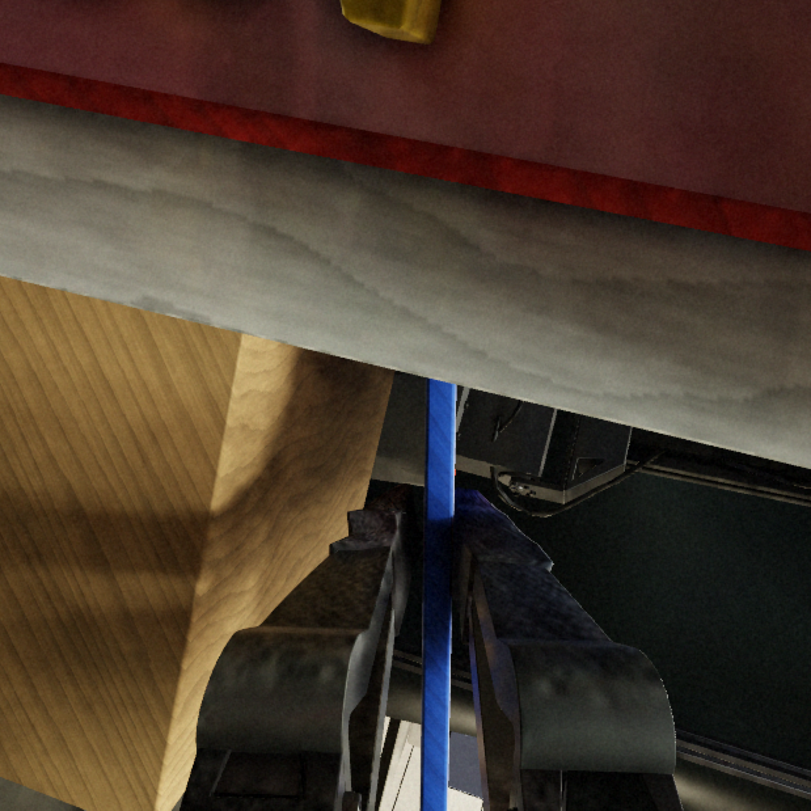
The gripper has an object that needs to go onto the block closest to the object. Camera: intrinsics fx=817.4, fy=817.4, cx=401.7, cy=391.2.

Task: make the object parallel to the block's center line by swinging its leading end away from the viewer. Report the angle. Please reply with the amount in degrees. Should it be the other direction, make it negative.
+5
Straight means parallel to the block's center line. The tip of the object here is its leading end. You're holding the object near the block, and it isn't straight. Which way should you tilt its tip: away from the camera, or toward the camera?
away
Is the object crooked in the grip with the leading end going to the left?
Yes
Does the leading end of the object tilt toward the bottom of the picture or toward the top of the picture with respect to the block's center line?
Down
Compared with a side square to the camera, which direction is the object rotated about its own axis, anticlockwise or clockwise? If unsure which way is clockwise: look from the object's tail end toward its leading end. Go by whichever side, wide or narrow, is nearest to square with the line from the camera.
Anticlockwise
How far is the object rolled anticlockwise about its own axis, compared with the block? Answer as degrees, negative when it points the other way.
-2
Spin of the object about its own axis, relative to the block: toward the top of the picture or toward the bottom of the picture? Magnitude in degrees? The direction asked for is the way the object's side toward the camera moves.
2° up
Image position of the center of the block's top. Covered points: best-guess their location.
(322, 472)
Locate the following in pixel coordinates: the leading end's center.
(429, 442)
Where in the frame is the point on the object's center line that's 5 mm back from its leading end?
(445, 442)
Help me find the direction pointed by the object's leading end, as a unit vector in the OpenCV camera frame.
[-1.00, -0.02, 0.04]
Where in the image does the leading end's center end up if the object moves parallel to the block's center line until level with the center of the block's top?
(338, 416)
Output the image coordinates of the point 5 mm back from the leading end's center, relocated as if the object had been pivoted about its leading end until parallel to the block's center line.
(445, 446)
